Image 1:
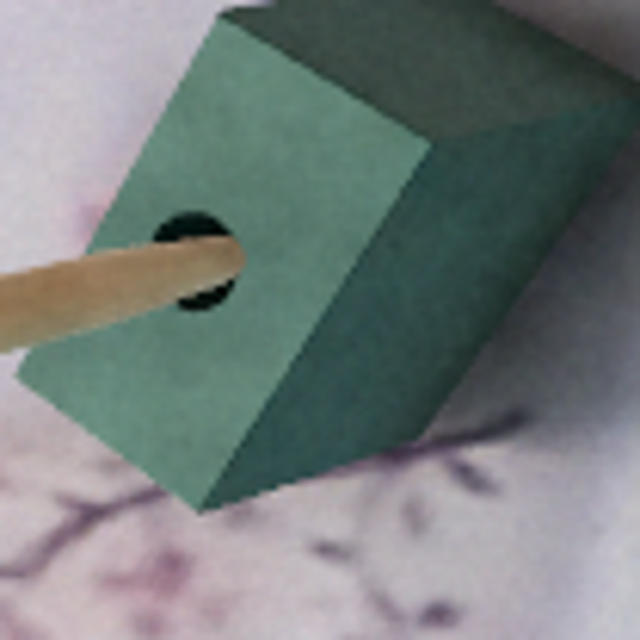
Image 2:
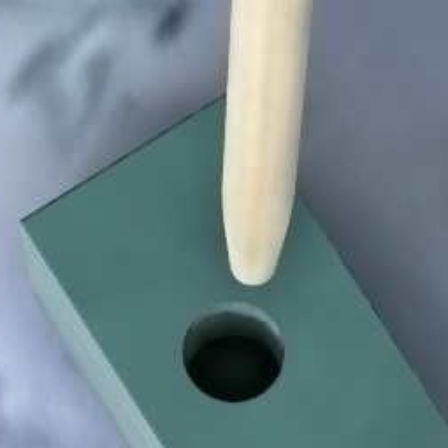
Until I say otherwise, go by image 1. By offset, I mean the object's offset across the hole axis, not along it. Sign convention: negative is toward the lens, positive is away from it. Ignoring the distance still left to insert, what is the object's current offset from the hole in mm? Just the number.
-6.3
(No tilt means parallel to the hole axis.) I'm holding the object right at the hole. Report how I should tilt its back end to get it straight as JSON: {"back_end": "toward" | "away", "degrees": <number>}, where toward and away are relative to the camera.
{"back_end": "away", "degrees": 4}
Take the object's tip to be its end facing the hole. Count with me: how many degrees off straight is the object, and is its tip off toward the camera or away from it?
4 degrees, away from the camera.
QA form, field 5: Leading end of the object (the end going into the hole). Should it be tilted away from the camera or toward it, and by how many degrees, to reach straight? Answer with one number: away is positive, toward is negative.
-4°
